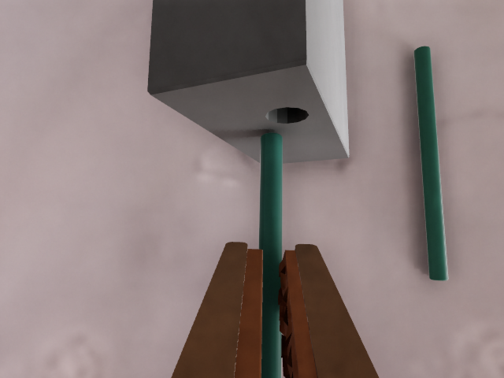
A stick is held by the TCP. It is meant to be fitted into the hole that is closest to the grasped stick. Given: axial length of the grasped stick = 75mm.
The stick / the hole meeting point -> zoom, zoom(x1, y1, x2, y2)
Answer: zoom(190, 50, 380, 240)
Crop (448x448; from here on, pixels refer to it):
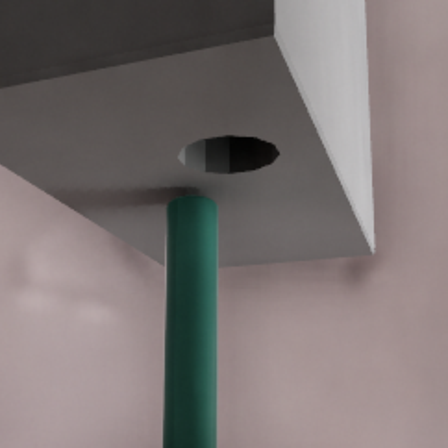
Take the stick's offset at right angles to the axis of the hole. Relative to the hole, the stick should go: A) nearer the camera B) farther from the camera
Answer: A
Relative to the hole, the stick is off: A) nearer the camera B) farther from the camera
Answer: B
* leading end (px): (192, 203)
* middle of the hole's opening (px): (228, 155)
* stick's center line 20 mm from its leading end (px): (189, 408)
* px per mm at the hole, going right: 11.8
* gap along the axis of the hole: 1 mm
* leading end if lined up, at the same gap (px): (228, 167)
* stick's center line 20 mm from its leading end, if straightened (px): (192, 410)
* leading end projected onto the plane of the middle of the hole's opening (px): (192, 193)
